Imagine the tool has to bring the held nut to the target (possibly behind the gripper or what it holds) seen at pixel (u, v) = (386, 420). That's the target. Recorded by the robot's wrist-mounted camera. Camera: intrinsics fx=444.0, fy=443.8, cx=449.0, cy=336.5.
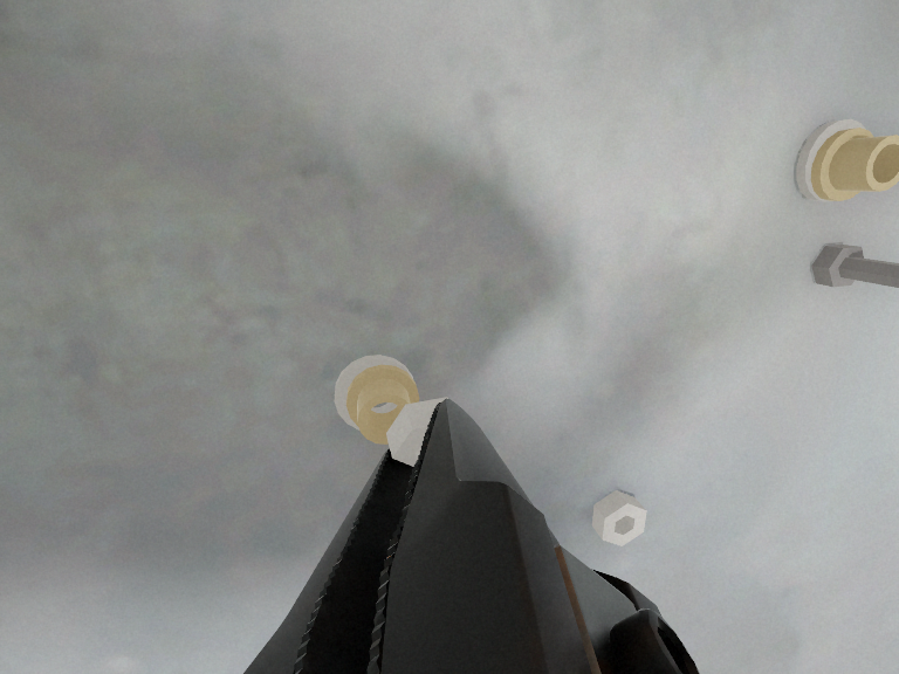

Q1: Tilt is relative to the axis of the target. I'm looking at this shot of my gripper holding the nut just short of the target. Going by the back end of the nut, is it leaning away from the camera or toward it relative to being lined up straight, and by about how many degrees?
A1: Away from the camera, 19°
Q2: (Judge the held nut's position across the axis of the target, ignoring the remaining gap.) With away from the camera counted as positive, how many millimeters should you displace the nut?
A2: 2.0 mm
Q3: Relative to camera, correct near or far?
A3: Far
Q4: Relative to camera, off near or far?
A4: Near
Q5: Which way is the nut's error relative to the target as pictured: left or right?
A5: Right
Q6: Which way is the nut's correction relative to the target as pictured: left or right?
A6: Left
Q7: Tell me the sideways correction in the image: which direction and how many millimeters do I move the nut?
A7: Left, 6.3 mm
